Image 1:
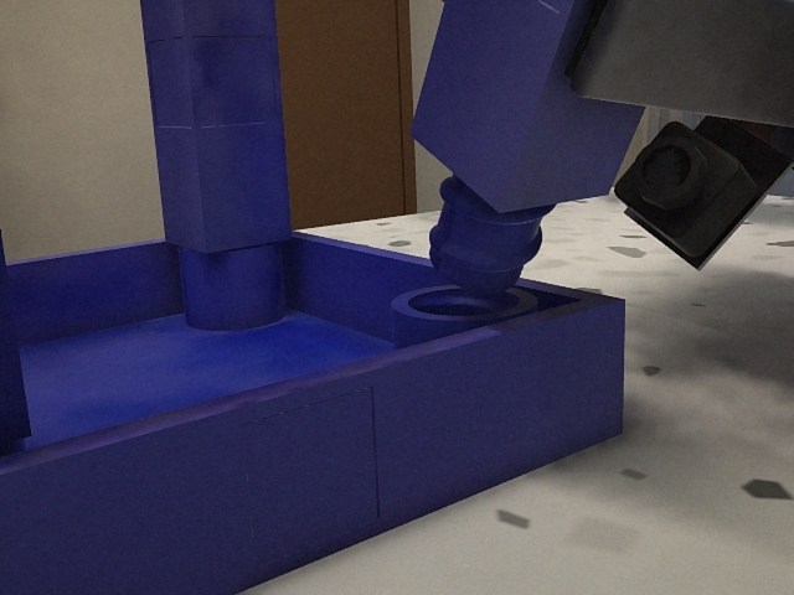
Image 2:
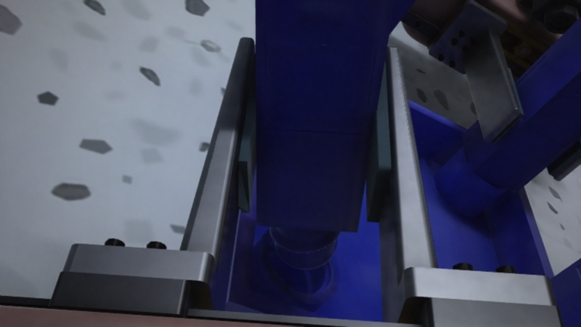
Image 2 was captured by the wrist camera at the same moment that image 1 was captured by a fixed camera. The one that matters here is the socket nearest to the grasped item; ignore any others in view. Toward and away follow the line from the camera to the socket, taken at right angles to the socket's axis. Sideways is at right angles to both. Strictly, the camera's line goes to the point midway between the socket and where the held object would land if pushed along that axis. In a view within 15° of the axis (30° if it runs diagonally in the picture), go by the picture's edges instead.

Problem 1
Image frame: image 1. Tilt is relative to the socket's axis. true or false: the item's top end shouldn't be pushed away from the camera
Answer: false
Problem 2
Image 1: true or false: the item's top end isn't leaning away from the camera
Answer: true
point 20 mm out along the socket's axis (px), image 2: [330, 230]
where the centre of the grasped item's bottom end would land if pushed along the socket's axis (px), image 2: [292, 259]
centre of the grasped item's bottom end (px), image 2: [304, 246]
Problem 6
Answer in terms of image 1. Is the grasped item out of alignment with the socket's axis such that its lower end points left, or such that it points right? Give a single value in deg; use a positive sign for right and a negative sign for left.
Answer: -17.1
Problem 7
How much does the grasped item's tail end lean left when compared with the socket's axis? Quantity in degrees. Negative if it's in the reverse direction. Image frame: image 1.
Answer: -17.1
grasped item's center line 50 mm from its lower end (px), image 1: [548, 50]
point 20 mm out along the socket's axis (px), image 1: [461, 212]
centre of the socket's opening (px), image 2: [300, 262]
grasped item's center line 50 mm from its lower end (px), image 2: [313, 133]
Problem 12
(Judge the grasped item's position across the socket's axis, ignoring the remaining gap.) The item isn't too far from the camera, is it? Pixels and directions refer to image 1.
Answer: No, it isn't.
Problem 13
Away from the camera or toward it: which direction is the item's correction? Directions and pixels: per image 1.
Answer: Away from the camera.
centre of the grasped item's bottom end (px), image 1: [473, 265]
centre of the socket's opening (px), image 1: [463, 301]
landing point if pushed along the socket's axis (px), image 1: [474, 303]
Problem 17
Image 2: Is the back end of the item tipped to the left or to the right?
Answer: left
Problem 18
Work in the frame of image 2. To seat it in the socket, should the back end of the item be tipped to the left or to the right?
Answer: right
